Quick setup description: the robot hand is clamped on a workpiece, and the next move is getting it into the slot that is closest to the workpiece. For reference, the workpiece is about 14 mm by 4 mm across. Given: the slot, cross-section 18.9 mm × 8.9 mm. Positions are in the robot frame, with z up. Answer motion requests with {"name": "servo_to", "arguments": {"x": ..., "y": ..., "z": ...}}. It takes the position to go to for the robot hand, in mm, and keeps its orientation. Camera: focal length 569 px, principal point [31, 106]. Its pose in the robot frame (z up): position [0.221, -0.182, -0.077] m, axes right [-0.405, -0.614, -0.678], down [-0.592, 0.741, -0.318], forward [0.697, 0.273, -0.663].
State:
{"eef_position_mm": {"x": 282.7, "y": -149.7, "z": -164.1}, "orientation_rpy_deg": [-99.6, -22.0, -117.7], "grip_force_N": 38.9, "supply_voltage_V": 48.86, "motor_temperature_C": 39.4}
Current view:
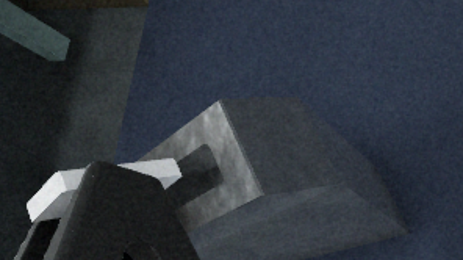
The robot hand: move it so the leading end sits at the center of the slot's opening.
{"name": "servo_to", "arguments": {"x": 283.7, "y": -152.2, "z": -172.9}}
